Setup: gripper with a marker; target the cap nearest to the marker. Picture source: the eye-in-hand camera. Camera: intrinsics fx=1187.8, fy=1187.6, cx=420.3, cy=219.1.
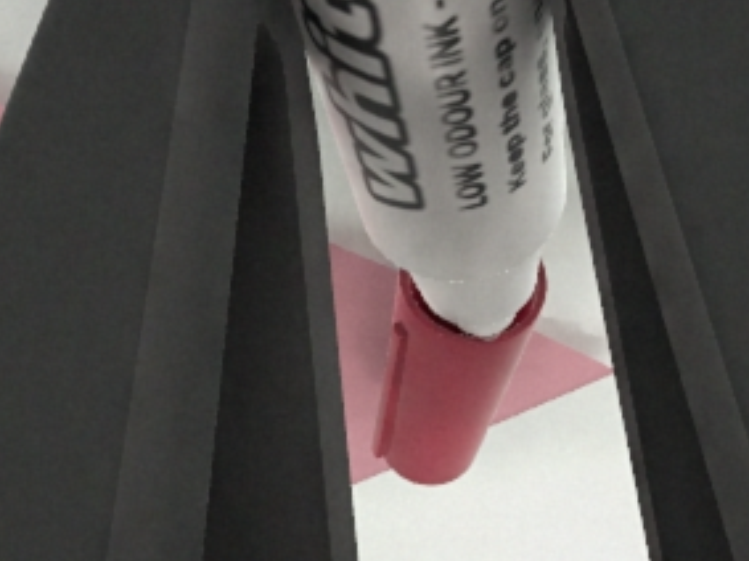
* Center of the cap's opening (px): (474, 276)
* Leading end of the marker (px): (489, 337)
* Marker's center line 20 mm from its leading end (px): (469, 228)
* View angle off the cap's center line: 31°
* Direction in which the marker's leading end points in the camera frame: [0.13, 0.53, 0.83]
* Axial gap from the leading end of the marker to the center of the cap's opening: 4 mm
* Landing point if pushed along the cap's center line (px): (483, 357)

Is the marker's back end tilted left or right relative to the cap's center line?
Left

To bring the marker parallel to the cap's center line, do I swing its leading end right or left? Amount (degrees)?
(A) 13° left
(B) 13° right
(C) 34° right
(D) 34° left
A

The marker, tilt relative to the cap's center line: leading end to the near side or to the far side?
Far side

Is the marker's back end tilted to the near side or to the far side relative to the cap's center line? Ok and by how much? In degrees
Near side, 4°

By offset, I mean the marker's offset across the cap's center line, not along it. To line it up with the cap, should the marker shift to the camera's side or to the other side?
the other side

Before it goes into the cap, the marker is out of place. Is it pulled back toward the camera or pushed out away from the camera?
Pulled back
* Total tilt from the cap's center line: 14°
